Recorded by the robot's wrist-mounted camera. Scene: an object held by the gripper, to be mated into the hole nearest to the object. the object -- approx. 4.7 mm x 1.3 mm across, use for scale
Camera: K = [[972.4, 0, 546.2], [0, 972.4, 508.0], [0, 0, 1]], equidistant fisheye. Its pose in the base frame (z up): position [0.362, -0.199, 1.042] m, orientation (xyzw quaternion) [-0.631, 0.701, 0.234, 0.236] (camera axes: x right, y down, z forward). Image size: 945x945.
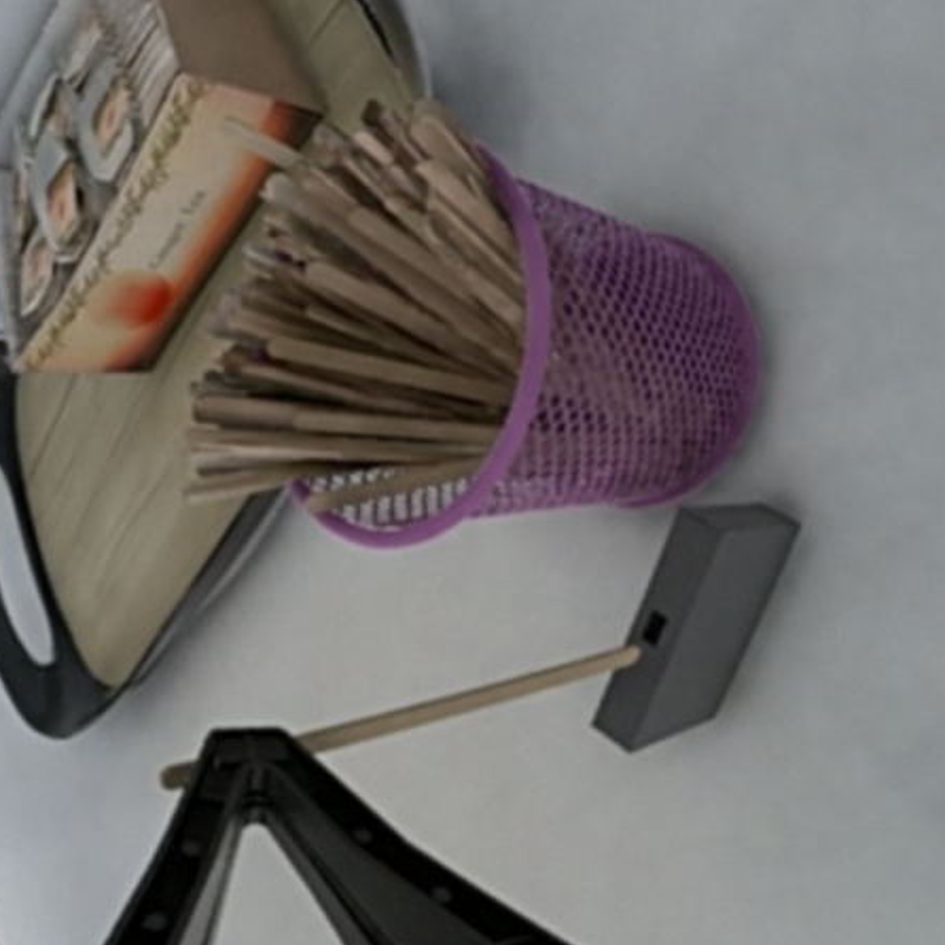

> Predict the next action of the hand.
Tilt the object's tail end 12° toward the camera, pivoting on its leading end. Shift the object 4.4 mm up in the image and 2.1 mm away from the camera. Then guide it straight in.
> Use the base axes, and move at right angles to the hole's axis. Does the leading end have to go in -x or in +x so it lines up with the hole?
+x
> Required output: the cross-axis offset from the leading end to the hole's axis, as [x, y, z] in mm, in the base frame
[4.0, 2.9, 0.0]
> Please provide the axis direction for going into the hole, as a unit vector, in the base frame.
[0.00, 0.00, -1.00]
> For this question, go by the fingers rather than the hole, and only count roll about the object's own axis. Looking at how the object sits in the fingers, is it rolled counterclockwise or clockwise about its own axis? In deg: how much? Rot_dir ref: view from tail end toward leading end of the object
Unclear from this view: probably between 9° clockwise and 21° counterclockwise. A closer look or another angle would help.
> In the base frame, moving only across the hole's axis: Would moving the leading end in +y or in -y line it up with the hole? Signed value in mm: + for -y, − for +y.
-2.9
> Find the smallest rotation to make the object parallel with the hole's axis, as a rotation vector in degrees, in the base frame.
[12, 4, 0]
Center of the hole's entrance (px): (654, 628)
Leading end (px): (637, 652)
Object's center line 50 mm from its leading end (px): (453, 705)
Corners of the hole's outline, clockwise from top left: (652, 608), (667, 618), (655, 647), (640, 638)
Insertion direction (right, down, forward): [0.63, -0.03, 0.78]
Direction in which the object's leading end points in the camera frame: [0.76, -0.11, 0.64]
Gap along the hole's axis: 12.3 mm
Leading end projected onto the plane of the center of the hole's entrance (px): (665, 644)
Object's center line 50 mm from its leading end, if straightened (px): (486, 692)
